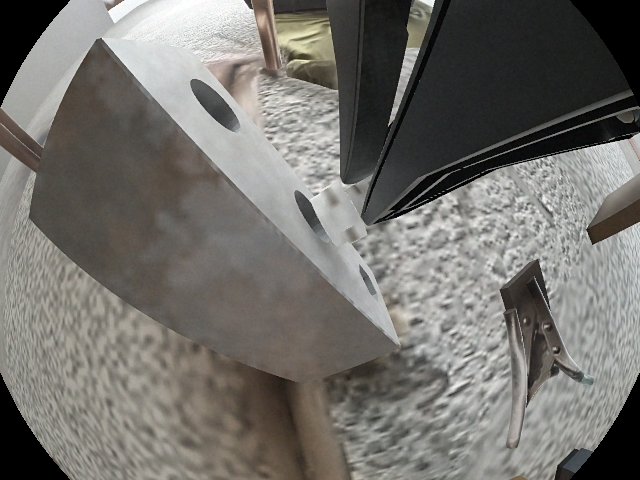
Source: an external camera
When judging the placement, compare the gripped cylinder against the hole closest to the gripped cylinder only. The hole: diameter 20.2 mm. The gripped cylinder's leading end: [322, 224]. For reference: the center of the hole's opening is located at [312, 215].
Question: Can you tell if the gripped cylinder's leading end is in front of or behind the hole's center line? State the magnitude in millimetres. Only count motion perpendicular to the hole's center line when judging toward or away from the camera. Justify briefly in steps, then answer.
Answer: Leading end at [322, 224], hole at [312, 215]
Gap along the axis ≈ 2.8 mm
Pushed straight in, it lands at [315, 229]
Its miss has a component of 4.7 px toward the viewer
Scale that way ≈ 0.75 px/mm
Offset = 4.7 / 0.75 = 6.3 mm
Answer: 6.3 mm in front

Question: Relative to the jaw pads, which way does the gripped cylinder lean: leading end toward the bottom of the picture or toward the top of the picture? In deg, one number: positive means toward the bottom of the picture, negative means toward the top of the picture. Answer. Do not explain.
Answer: 3

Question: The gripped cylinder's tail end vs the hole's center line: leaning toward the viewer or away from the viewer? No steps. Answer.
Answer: Away
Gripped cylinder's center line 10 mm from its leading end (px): [351, 207]
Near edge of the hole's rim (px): [305, 219]
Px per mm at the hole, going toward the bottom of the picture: 3.0
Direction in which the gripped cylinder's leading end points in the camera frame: [-0.86, 0.49, 0.11]
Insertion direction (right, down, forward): [-0.83, 0.50, 0.25]
